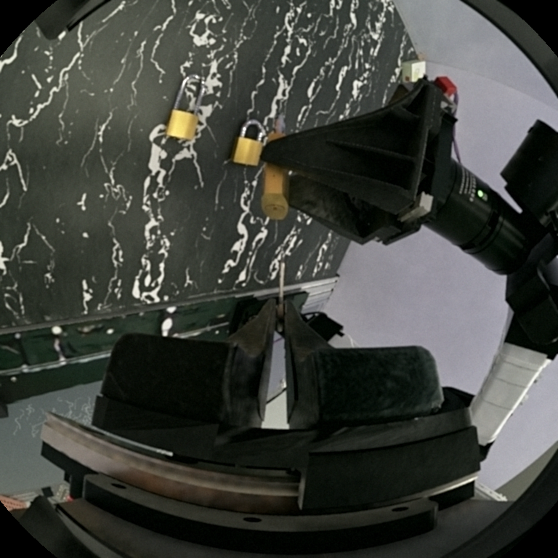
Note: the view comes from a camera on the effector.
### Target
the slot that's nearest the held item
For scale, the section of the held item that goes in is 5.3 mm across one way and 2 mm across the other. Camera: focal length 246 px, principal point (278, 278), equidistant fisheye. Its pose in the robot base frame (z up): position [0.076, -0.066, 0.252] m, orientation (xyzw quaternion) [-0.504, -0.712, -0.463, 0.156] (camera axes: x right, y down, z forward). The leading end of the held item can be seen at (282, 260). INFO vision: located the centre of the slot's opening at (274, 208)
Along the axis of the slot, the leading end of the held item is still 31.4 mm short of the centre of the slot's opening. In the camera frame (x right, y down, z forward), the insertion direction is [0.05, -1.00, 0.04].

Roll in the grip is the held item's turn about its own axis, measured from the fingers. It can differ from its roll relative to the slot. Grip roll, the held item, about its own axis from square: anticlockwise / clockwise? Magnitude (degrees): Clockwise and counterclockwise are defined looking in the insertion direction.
Hard to tell from this view: probably between 15.0° clockwise and 36.0° anticlockwise. I'd look again from closer, or from another side.
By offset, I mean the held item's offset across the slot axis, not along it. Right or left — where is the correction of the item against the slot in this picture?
Left
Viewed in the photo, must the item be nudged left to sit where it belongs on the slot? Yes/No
Yes
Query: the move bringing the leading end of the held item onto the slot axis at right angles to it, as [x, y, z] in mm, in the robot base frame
[3.0, -1.7, -5.3]
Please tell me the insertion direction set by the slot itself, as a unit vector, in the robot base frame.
[-0.87, 0.00, -0.49]
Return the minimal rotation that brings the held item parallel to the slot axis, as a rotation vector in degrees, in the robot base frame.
[3, -4, -5]
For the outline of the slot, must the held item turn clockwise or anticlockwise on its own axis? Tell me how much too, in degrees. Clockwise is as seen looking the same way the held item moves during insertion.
Unclear from this view: somewhere between 26.0° clockwise and 24.0° anticlockwise. I'd look again from closer, or from another side.
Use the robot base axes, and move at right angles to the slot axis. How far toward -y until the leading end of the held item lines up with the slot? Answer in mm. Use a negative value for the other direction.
+2
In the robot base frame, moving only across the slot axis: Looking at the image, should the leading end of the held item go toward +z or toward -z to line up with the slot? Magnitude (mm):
-z, 5 mm
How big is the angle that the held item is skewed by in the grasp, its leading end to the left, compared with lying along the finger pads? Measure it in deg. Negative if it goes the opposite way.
-0.7
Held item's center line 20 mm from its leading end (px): (280, 294)
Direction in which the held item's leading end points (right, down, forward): [0.04, -1.00, -0.08]
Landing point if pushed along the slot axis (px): (284, 207)
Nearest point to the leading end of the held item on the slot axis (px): (272, 259)
